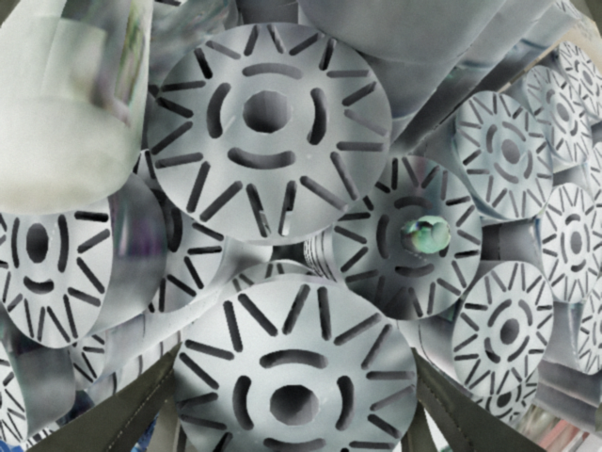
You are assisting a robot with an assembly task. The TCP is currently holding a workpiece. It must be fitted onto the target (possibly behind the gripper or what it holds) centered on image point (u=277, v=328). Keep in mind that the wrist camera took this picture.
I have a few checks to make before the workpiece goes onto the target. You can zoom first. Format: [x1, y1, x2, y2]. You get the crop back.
[200, 122, 530, 452]
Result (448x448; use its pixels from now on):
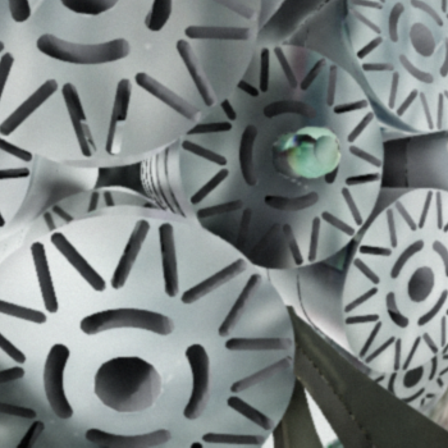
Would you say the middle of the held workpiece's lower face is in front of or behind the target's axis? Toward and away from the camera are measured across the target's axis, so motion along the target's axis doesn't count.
behind
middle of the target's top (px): (104, 279)
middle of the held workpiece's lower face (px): (130, 324)
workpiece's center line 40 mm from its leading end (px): (127, 384)
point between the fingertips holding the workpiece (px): (129, 324)
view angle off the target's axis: 15 degrees
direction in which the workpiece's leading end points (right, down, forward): [0.00, 0.11, 0.99]
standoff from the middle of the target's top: 0.042 m
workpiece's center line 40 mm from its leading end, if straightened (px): (130, 387)
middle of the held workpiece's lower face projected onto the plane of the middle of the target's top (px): (130, 288)
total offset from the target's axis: 0.011 m
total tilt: 1 degree
